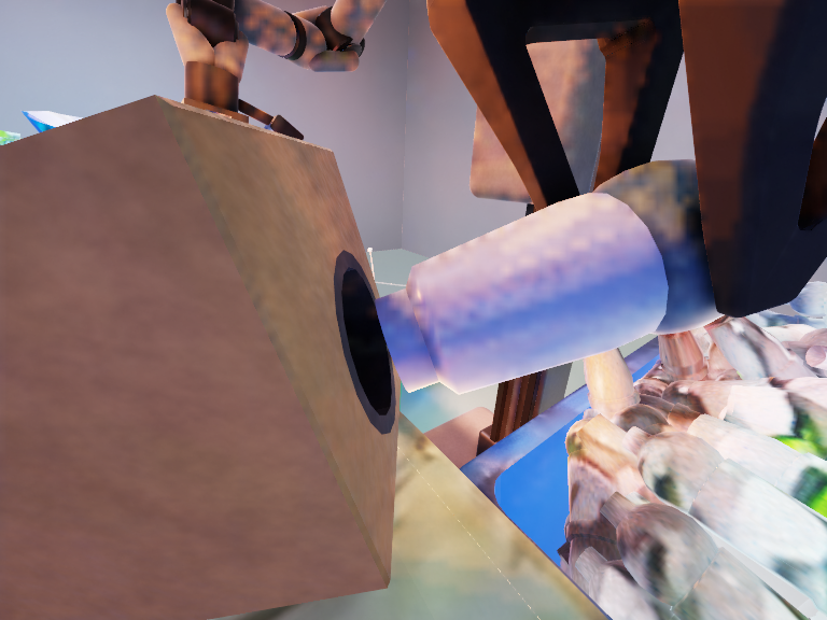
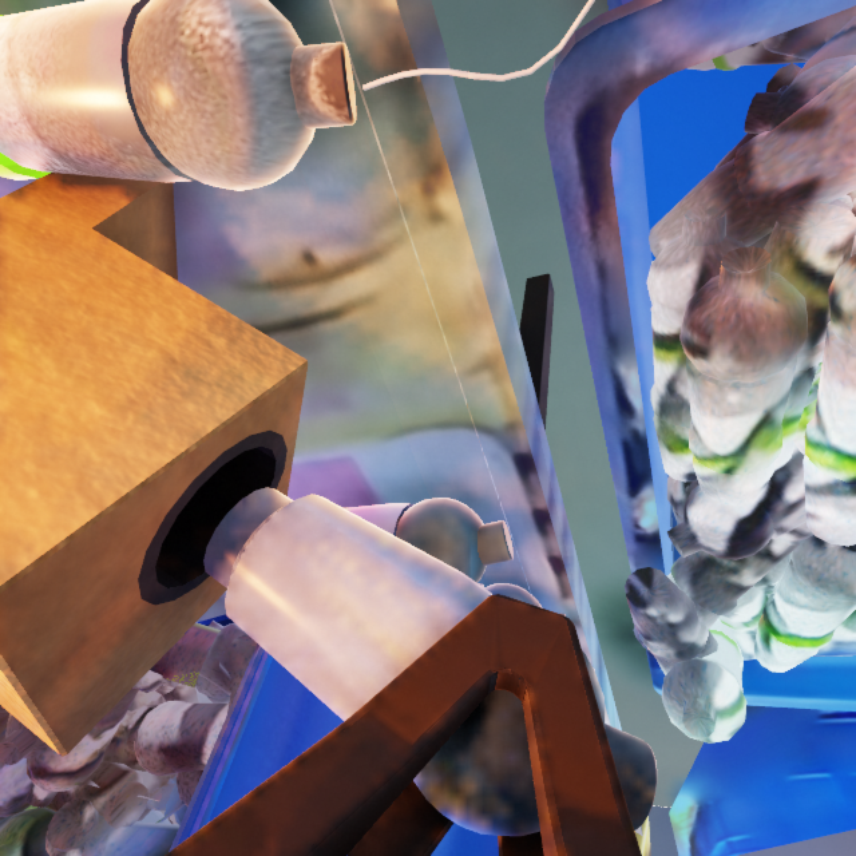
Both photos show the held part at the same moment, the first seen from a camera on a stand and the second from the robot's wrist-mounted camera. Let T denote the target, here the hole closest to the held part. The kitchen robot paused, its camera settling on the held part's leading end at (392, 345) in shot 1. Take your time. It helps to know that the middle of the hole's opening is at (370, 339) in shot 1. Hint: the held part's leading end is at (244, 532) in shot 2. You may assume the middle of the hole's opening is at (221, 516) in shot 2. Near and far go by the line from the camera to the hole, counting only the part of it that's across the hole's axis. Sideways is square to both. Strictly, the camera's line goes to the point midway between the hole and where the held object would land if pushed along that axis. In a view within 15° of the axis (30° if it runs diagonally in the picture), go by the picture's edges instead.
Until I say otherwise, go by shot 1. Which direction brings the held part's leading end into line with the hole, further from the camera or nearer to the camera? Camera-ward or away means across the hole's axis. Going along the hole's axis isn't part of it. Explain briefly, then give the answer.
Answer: Shot 1: leading end at (392, 345), hole at (370, 339)
Shot 2: leading end at (244, 532), hole at (221, 516)
Let g be the gap along the axis, d the offset away from shot 1's camera, and s the offset downward in shot 1
s ≈ 2.4 mm
In shot 1 it looks 4.5 mm out along the axis: 0.97 g + 0.23 d = 4.5
In shot 2 it looks 0.0 mm across the axis (down is positive): -0.78 d - 0.63 s = 0.0
Solving: g = 5.1 mm, d = -1.9 mm
Answer: further

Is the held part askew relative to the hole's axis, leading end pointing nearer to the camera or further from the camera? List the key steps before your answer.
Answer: If it were straight, the held part would be seen about 80° from end-on
It's seen about 85° from end-on
Its rear end leans 85 - 80 = 5° further from the camera, so its leading end points nearer to the camera
Answer: nearer

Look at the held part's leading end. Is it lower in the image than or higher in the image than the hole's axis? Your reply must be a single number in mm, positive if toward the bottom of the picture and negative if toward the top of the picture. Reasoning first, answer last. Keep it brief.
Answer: Leading end at (392, 345), hole at (370, 339)
Gap along the axis ≈ 5.1 mm
Pushed straight in, it lands at (370, 350)
Its miss has a component of 10.5 px toward the bottom of the picture
Scale that way ≈ 4.4 px/mm
Offset = 10.5 / 4.4 = 2.4 mm
Answer: +2.4
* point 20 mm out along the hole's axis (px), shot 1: (455, 319)
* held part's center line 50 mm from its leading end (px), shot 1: (602, 268)
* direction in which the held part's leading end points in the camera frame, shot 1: [-0.94, 0.34, 0.00]
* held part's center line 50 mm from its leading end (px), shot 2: (442, 670)
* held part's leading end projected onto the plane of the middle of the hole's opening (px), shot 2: (226, 519)
